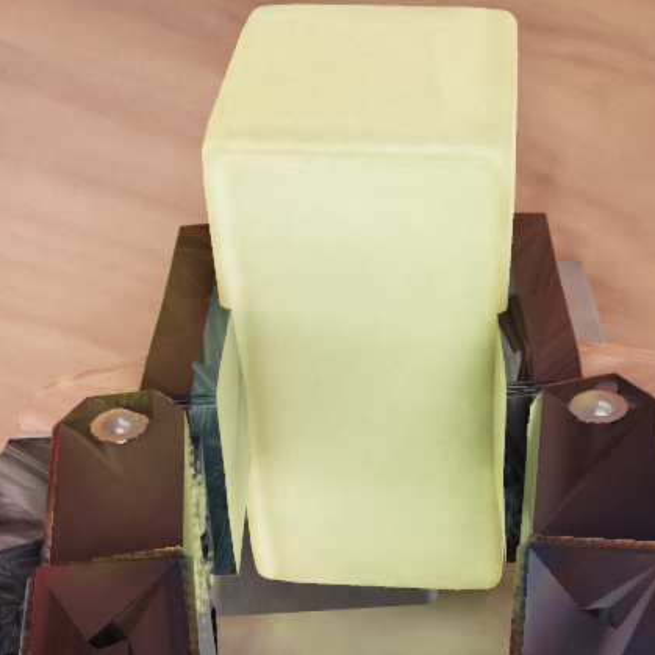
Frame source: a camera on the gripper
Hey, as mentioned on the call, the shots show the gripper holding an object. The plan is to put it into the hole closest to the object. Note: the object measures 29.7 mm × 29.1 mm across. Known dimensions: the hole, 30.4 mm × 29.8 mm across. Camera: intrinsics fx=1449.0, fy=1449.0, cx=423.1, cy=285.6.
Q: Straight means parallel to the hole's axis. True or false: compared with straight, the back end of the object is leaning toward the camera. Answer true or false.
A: true

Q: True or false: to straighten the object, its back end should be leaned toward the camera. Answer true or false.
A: false

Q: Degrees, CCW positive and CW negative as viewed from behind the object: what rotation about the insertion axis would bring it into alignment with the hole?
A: 8°

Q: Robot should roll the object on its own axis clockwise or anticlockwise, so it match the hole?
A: anticlockwise

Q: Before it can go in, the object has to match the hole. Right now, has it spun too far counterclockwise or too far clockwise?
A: clockwise

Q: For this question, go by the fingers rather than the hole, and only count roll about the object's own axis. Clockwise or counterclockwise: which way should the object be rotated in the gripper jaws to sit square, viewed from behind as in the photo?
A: Counterclockwise

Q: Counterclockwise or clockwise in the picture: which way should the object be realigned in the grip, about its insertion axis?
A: counterclockwise

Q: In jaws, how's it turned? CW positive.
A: +6°

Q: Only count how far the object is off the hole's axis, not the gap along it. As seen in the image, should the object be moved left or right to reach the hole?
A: Left

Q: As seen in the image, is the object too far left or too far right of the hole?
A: Too far right
